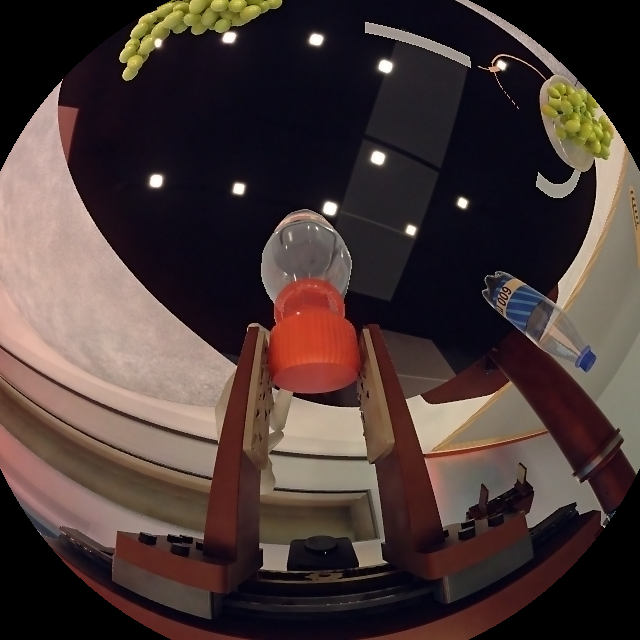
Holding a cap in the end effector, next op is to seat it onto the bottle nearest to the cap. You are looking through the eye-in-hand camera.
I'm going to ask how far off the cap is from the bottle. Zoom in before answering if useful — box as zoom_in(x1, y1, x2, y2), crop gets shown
zoom_in(230, 240, 400, 410)
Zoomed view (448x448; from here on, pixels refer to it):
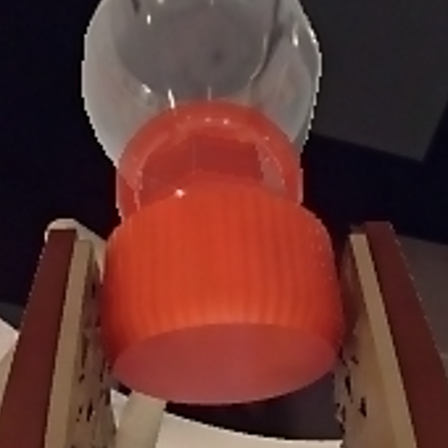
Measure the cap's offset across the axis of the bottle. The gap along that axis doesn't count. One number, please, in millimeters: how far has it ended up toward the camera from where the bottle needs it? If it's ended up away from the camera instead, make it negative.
+2.8 mm
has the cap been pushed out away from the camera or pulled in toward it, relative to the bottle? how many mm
pulled in toward the camera, 2.8 mm
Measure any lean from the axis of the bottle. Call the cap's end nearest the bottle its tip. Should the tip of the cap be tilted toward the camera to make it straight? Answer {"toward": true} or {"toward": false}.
{"toward": false}
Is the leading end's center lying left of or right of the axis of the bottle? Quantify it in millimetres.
right, 0.4 mm
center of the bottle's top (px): (213, 244)
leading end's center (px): (218, 258)
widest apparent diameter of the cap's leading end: 227 px
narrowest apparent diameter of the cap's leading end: 118 px
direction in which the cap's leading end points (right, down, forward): [-0.07, -0.81, 0.58]
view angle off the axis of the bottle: 33°
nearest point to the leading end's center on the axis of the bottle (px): (216, 275)
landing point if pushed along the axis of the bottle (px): (215, 227)
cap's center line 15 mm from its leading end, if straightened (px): (224, 331)
